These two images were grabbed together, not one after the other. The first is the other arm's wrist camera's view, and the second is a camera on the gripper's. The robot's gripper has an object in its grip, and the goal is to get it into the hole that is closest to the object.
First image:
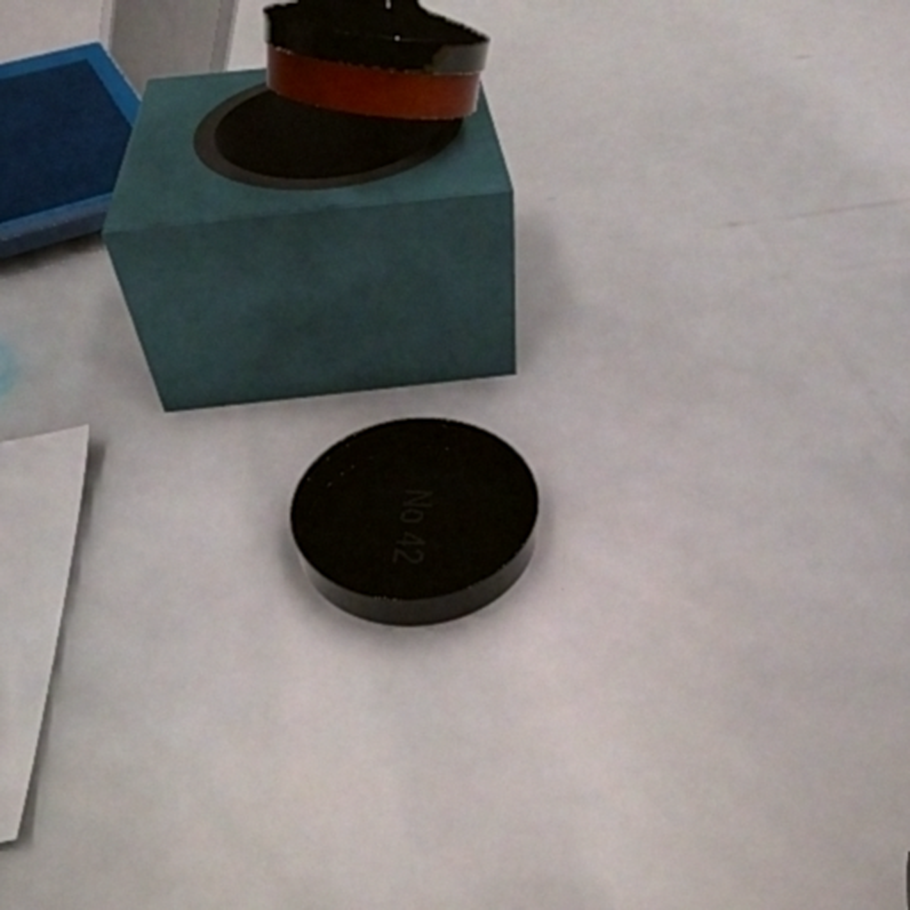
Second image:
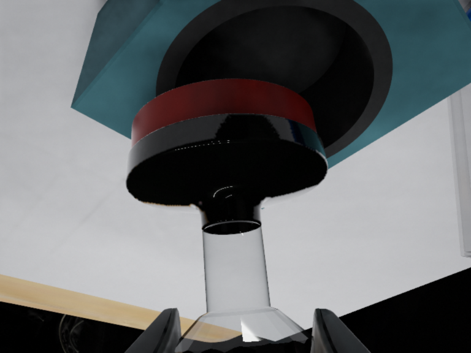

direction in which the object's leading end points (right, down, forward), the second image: [-0.09, -0.93, 0.36]
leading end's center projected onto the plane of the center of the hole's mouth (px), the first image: [377, 136]
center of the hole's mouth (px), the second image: [273, 100]
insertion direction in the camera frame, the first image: [0.05, 0.72, 0.69]
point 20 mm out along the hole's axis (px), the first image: [316, 42]
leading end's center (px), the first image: [372, 94]
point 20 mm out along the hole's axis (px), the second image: [283, 150]
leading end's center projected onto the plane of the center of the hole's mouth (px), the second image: [221, 107]
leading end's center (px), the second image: [223, 131]
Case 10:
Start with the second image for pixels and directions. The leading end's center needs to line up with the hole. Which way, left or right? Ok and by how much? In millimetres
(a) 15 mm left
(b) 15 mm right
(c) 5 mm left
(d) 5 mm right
b
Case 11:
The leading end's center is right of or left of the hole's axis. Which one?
left
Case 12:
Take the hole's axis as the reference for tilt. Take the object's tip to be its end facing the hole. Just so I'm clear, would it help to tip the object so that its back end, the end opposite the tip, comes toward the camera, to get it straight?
Yes
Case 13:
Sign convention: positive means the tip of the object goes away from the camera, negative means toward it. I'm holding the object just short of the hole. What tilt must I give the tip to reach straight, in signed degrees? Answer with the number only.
18
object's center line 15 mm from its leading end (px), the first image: [378, 26]
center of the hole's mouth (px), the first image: [328, 123]
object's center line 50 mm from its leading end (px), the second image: [239, 322]
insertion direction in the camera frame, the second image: [-0.07, -0.77, 0.63]
